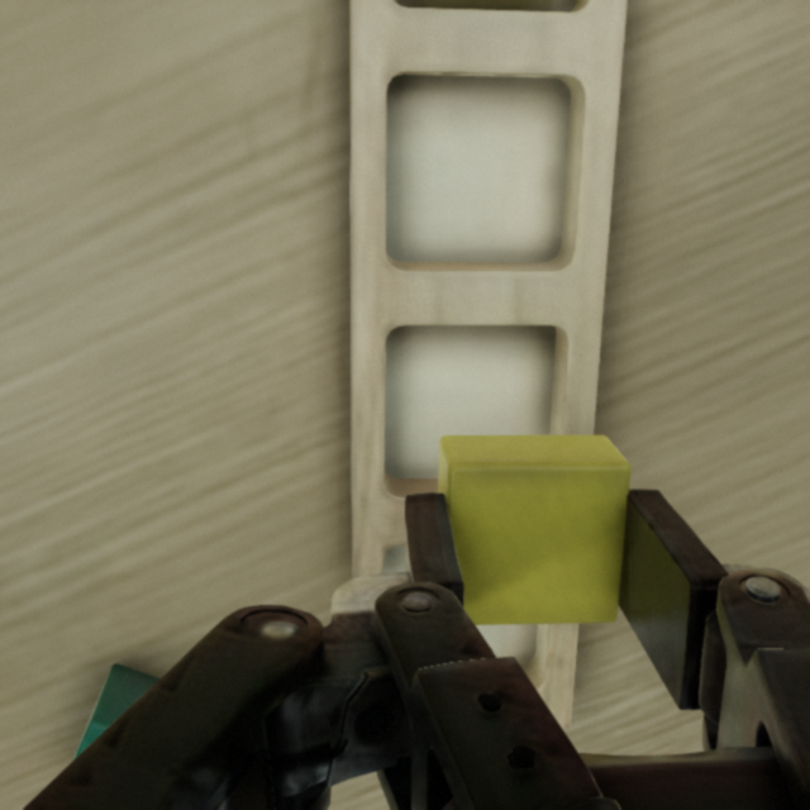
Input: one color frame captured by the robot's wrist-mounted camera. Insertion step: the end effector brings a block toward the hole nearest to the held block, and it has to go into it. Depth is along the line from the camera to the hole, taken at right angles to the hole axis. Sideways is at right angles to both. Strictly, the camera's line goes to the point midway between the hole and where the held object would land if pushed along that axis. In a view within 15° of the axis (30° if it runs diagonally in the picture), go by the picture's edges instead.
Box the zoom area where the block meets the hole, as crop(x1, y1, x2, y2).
crop(310, 140, 810, 640)
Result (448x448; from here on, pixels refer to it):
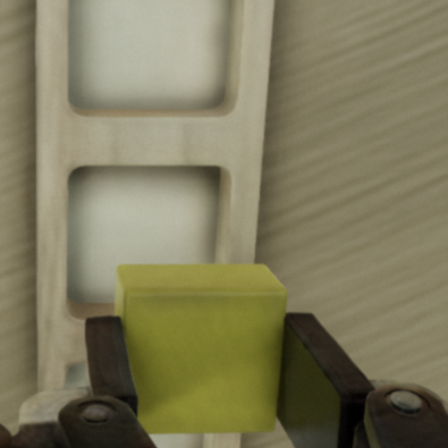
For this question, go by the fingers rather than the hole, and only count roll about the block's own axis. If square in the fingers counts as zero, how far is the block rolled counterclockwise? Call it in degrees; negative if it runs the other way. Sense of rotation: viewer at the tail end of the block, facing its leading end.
-1.7
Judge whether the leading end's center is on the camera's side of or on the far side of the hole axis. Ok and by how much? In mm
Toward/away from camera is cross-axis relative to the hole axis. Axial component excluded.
10.9 mm to the far side
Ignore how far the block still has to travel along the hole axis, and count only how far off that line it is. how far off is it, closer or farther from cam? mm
farther, 10.9 mm
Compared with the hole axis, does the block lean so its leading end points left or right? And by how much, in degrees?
0.3 degrees right
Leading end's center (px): [187, 331]
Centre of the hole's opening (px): [147, 244]
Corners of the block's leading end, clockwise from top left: [115, 262], [266, 262], [254, 396], [111, 398]
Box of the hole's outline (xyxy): [65, 165, 232, 320]
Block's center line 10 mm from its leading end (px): [196, 350]
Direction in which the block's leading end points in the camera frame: [-0.07, -0.28, 0.96]
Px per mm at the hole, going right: 4.1
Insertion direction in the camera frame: [-0.08, -0.29, 0.95]
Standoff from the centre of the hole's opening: 30.2 mm
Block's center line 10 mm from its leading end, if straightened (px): [196, 351]
